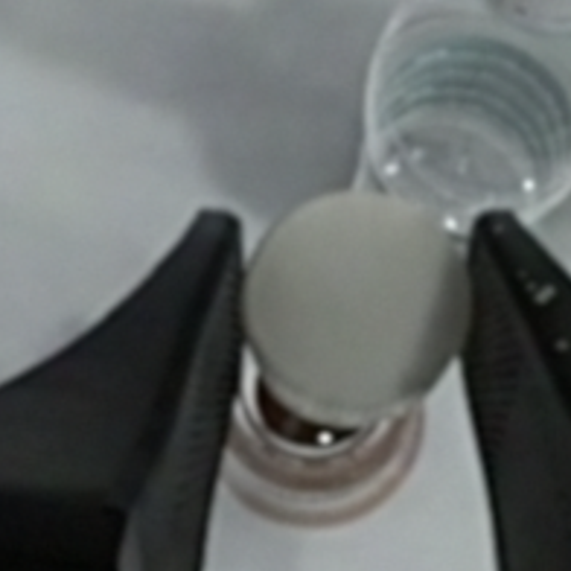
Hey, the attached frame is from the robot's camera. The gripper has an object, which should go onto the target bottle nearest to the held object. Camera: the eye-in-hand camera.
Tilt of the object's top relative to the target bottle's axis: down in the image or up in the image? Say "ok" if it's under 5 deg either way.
ok
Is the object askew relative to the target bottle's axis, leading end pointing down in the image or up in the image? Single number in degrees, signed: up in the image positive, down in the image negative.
-4
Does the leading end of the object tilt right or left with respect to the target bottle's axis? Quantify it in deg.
Right, 1 deg
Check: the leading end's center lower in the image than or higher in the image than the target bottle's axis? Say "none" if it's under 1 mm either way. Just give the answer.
Higher
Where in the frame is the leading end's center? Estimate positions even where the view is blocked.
(352, 322)
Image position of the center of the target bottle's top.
(315, 380)
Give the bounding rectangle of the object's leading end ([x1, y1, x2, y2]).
[246, 224, 457, 426]
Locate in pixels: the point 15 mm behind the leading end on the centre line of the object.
(356, 295)
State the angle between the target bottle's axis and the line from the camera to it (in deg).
6 deg
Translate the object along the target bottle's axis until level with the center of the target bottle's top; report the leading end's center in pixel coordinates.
(351, 325)
